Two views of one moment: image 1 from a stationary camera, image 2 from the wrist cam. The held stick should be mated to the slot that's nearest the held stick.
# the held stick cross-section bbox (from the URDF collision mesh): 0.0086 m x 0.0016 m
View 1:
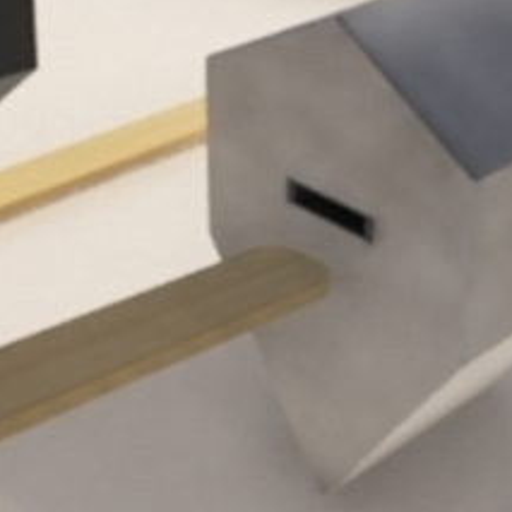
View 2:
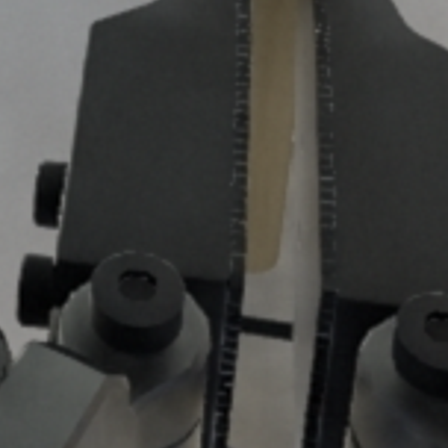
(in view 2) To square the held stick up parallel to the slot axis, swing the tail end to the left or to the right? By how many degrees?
0 deg

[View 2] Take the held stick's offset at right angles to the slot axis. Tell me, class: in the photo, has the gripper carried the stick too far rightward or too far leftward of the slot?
It has carried it too far leftward.

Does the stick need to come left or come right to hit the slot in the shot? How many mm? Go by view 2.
Right, 5.0 mm

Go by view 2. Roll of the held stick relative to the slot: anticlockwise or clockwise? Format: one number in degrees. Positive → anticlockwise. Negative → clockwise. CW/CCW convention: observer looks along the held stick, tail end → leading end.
2

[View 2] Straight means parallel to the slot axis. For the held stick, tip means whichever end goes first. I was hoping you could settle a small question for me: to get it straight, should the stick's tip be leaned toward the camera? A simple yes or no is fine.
Yes

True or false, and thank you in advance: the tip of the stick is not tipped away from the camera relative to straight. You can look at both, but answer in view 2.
False
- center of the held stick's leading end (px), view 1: [308, 264]
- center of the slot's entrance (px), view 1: [329, 209]
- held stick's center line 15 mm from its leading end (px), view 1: [181, 316]
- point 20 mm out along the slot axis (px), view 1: [164, 288]
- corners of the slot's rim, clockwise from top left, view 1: [294, 181], [365, 216], [364, 238], [294, 203]
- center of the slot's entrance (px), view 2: [274, 329]
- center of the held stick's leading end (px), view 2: [237, 265]
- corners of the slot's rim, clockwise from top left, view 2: [233, 314], [316, 327], [316, 343], [232, 330]
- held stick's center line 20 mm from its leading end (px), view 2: [251, 133]
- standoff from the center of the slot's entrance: 7.7 mm
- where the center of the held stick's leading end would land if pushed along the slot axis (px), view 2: [231, 317]
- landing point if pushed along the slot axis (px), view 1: [367, 234]

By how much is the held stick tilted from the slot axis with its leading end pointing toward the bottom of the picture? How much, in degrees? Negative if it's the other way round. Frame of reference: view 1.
3
